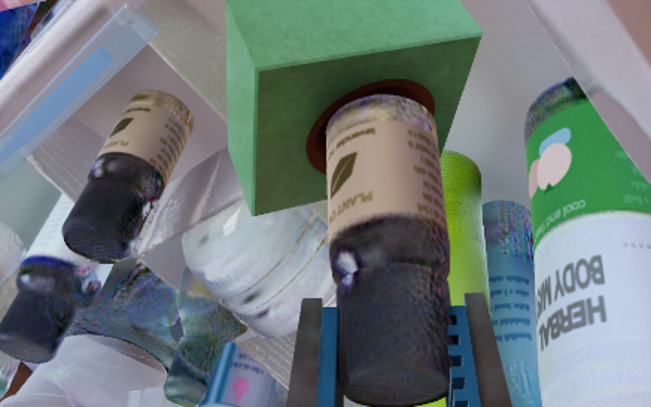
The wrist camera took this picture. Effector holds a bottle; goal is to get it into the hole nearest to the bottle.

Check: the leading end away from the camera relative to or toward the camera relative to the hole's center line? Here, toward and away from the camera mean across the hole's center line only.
Toward
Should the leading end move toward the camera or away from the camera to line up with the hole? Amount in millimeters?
Away, 8 mm
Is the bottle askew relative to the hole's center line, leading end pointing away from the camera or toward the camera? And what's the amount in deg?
Away, 8 degrees
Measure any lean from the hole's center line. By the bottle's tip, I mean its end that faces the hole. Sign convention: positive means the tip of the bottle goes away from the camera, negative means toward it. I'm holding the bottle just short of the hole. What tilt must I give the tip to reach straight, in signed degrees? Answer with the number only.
-8
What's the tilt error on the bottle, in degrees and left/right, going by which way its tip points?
18° right
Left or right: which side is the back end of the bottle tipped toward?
Left
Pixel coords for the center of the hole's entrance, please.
(371, 131)
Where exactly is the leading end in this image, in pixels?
(380, 128)
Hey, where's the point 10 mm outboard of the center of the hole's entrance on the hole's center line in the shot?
(388, 162)
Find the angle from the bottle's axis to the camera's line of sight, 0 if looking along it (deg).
49 degrees
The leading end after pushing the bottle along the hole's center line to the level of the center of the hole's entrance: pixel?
(369, 108)
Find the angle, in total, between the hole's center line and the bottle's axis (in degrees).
20 degrees
